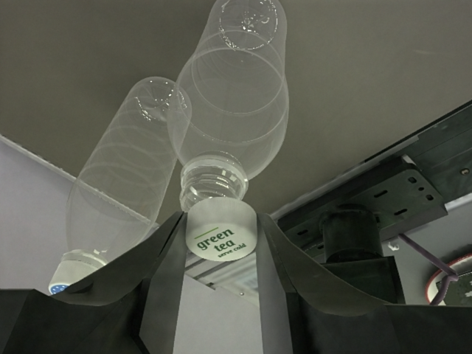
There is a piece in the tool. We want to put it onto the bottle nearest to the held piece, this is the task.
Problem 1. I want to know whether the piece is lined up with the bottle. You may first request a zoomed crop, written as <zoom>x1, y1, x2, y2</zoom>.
<zoom>180, 130, 340, 290</zoom>
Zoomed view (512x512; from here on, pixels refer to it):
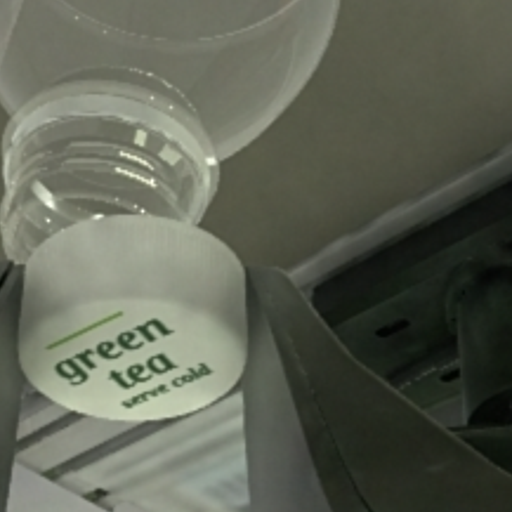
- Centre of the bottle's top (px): [91, 253]
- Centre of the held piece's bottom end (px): [134, 286]
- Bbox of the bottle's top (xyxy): [2, 191, 180, 308]
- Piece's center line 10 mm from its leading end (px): [132, 348]
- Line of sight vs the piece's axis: 53°
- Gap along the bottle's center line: 3.1 mm
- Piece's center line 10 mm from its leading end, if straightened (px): [124, 347]
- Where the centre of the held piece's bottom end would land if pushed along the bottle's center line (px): [137, 269]
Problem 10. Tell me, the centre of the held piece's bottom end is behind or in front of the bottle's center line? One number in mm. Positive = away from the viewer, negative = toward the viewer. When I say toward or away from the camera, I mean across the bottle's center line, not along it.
1.5
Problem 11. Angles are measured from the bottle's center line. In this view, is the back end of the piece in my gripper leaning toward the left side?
No
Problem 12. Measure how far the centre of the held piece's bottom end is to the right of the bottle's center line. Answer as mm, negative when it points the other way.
6.8
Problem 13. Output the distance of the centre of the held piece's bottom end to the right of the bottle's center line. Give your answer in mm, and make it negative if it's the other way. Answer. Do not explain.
6.8
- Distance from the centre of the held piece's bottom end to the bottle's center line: 6.9 mm
